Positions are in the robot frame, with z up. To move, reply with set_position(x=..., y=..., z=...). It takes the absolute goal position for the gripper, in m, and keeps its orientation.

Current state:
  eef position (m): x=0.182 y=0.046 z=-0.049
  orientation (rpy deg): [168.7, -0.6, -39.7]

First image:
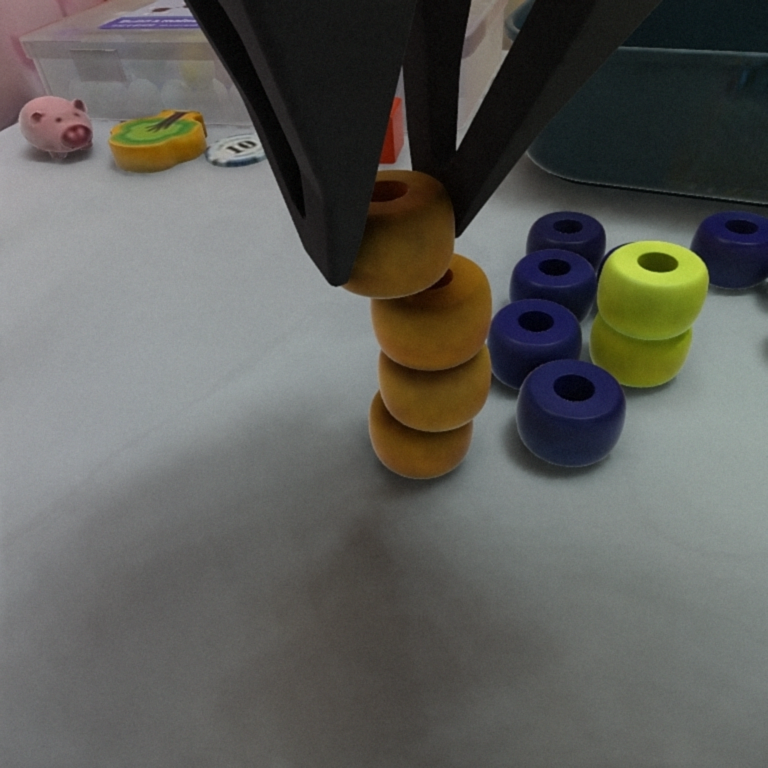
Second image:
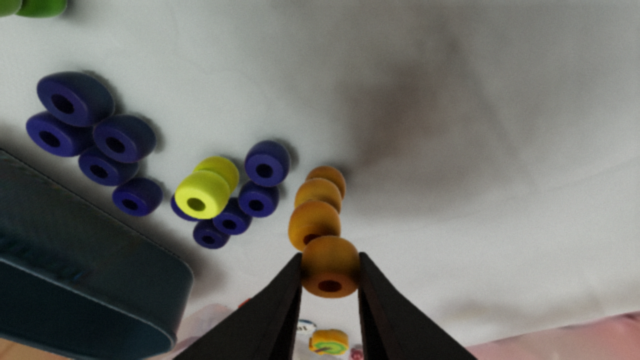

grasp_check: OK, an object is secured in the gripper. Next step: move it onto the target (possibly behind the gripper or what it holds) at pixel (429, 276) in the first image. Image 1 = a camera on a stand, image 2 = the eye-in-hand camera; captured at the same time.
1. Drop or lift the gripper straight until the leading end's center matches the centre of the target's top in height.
set_position(x=0.182, y=0.046, z=-0.053)
